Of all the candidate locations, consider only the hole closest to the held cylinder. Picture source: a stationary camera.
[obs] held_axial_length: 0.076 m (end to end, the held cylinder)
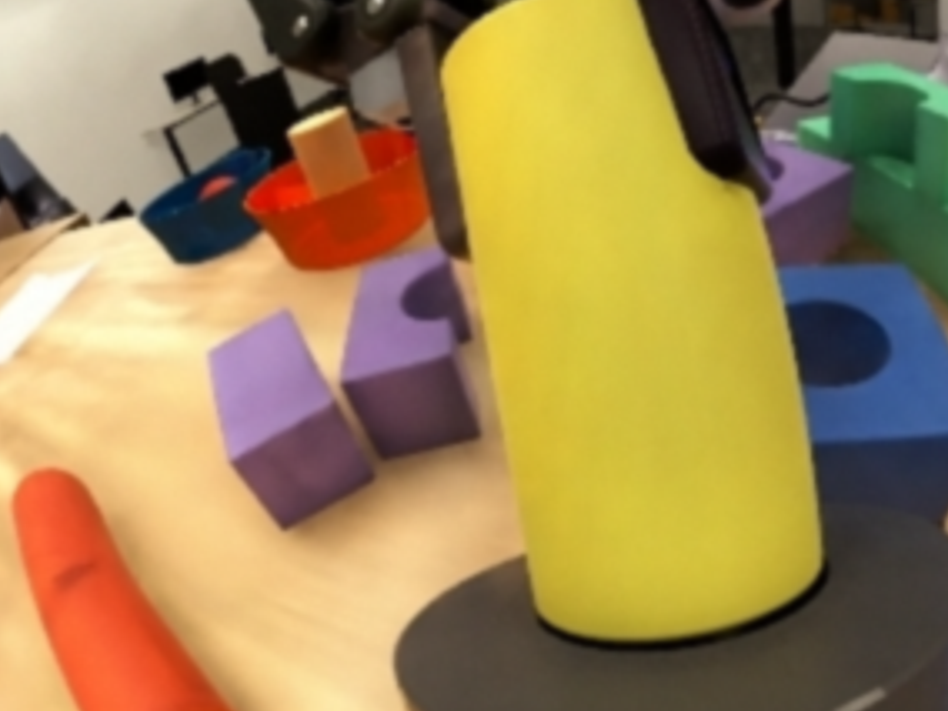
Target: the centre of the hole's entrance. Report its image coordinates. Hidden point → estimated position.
[679, 583]
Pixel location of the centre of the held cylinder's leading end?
[678, 581]
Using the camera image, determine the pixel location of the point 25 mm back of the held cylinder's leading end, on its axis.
[646, 398]
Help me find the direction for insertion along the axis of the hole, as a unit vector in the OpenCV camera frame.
[0.18, 0.98, -0.04]
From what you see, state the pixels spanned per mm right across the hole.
7.4
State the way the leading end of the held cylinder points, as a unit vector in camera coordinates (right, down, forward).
[0.19, 0.98, -0.06]
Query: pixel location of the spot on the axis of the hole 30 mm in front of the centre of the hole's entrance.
[643, 362]
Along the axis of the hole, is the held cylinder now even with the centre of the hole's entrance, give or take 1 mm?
Yes
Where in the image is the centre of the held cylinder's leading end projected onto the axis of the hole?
[679, 581]
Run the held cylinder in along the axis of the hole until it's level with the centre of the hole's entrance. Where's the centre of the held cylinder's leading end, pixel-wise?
[678, 584]
